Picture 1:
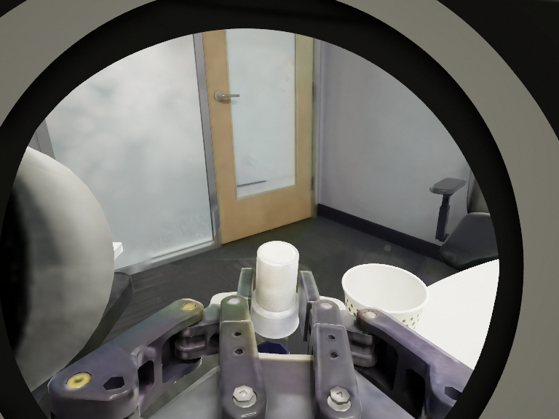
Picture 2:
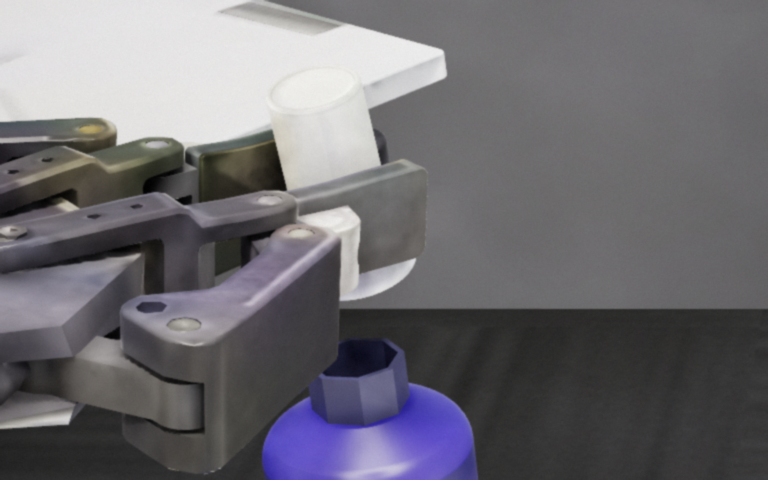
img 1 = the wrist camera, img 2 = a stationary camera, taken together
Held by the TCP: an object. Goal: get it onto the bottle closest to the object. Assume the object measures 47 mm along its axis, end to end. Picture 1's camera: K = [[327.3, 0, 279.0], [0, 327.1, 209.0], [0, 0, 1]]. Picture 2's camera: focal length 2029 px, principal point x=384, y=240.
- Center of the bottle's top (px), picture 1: x=270, y=354
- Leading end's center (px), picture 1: x=273, y=318
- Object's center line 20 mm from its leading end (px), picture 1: x=275, y=292
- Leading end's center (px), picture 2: x=355, y=265
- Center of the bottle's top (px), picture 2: x=354, y=358
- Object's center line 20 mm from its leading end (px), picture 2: x=338, y=192
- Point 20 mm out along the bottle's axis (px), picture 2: x=344, y=281
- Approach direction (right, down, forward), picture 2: [0.12, 0.91, 0.39]
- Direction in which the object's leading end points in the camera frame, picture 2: [0.19, 0.83, 0.52]
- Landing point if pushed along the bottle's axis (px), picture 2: x=367, y=359
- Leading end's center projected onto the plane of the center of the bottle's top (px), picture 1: x=274, y=352
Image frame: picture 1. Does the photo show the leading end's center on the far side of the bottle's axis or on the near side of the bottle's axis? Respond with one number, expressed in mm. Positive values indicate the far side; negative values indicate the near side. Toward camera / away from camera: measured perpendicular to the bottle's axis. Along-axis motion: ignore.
1.6
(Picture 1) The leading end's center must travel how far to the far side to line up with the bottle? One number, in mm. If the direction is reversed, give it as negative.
-1.6
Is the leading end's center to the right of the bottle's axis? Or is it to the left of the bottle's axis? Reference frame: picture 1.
Right
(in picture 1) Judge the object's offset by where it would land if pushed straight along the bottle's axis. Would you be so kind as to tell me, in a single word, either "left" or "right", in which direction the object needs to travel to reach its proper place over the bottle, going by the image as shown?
left
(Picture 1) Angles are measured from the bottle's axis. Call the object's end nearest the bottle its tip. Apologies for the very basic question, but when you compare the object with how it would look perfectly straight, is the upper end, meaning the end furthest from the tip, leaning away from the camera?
No
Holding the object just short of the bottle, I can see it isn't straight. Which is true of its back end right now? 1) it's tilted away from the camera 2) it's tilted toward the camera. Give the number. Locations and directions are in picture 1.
2
